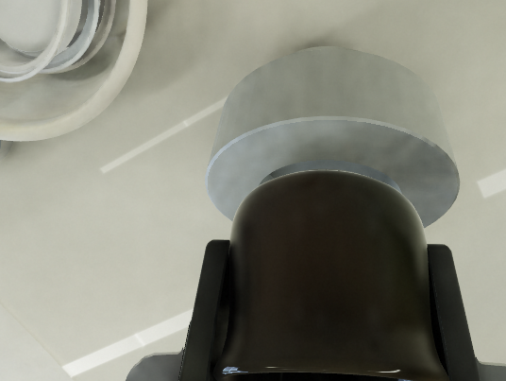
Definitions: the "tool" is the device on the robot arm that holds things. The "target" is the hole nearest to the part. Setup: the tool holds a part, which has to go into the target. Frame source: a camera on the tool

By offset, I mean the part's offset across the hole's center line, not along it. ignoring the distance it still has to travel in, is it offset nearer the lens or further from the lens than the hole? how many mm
nearer the lens, 22.8 mm
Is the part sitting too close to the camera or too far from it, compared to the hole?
Too close
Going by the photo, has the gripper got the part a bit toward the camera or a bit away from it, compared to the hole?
A bit toward the camera, 22.8 mm.
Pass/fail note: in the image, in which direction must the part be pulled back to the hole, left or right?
Right
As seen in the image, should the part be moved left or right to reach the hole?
Right
